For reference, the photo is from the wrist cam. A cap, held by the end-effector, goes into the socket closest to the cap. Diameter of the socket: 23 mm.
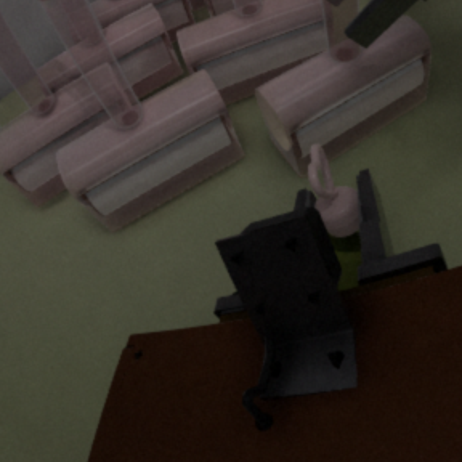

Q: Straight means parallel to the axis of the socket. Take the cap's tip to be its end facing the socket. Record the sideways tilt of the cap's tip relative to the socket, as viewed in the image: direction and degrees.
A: Right, 22°

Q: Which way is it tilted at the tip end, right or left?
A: right

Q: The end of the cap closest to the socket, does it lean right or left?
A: It leans right.

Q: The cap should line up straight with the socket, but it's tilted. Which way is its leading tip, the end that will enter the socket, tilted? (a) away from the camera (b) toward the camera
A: a

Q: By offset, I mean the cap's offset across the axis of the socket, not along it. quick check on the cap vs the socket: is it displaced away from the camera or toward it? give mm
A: toward the camera, 3 mm
